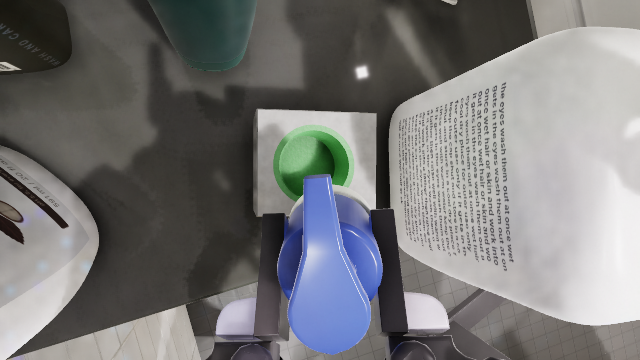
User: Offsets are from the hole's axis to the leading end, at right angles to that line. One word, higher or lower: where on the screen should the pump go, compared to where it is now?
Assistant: higher
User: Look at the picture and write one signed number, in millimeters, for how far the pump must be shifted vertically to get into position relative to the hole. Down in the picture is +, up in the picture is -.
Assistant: -23.6 mm
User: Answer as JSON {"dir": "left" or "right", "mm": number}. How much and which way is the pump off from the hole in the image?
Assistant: {"dir": "left", "mm": 1.1}
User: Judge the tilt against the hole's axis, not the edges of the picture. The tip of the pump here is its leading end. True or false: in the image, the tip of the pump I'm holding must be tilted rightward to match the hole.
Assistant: False
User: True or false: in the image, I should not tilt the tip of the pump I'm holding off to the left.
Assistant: False
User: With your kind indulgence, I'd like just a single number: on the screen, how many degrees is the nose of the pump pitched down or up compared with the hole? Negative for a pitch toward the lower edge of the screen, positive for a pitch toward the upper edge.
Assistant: +13°
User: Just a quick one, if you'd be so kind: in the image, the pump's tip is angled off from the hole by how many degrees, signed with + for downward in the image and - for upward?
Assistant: -13°
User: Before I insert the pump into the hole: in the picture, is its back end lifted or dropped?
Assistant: Dropped
